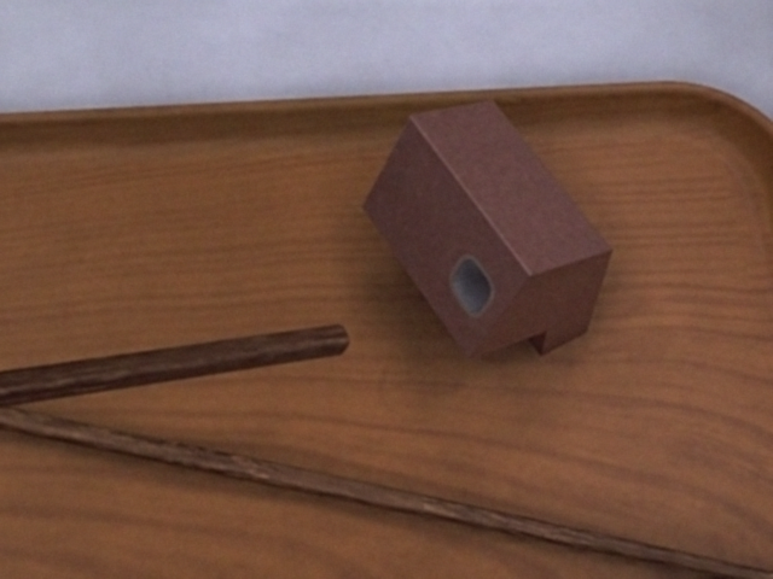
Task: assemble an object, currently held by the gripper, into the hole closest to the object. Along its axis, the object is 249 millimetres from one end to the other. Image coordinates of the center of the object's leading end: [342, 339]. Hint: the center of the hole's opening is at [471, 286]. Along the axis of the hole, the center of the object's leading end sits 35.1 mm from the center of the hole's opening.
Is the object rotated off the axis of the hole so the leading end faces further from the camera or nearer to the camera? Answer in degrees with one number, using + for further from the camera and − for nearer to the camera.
-1
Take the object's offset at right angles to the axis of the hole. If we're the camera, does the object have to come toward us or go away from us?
toward us
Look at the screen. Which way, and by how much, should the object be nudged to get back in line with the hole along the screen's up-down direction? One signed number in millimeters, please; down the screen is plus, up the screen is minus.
-3 mm
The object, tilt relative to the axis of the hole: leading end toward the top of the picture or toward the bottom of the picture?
down
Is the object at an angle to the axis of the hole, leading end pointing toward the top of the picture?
no
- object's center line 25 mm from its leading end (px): [239, 354]
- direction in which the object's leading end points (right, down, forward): [0.82, -0.10, 0.57]
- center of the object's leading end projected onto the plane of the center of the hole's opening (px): [460, 301]
